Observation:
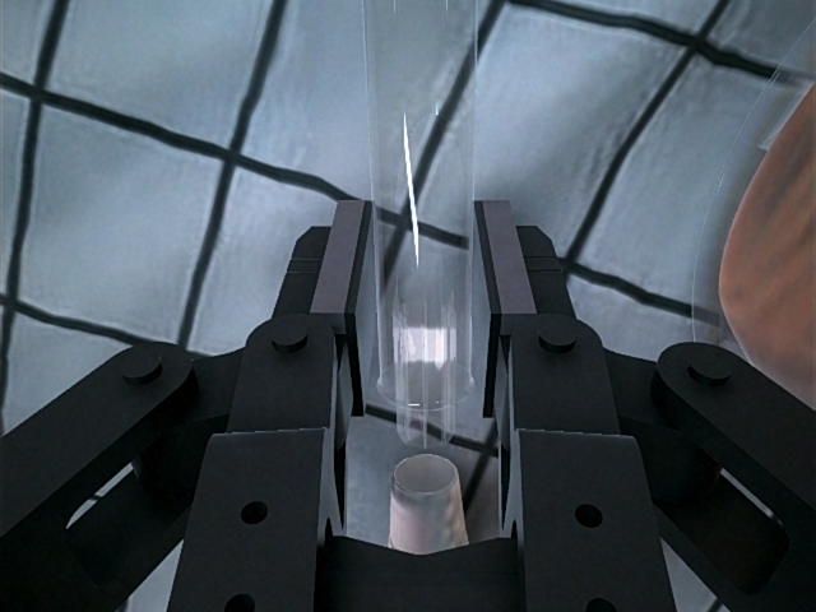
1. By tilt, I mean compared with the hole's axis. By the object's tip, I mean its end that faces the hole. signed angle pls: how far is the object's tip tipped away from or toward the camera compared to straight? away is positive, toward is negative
+2°
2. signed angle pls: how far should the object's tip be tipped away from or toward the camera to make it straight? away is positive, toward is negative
-2°
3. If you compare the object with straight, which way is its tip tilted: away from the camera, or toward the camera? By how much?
Away from the camera, 2 degrees
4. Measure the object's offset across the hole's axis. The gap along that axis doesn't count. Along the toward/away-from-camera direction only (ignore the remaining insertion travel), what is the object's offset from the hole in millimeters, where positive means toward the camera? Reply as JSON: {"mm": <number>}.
{"mm": -3.5}
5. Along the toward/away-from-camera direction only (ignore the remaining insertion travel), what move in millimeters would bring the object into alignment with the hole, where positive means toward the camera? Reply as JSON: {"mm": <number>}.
{"mm": 3.5}
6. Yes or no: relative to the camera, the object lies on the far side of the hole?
Yes
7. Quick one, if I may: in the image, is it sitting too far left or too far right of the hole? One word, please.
right
